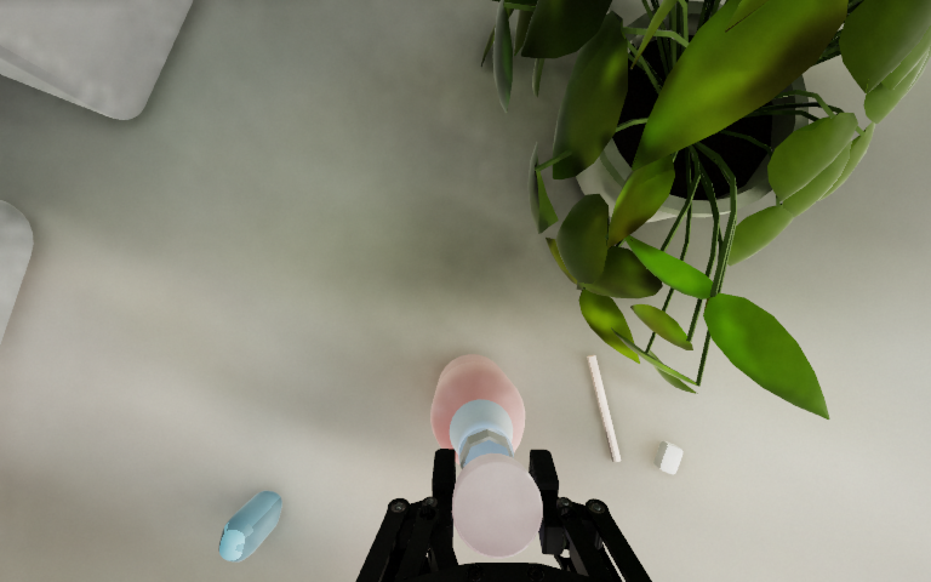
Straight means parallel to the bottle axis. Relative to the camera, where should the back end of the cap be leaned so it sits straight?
Away from the camera
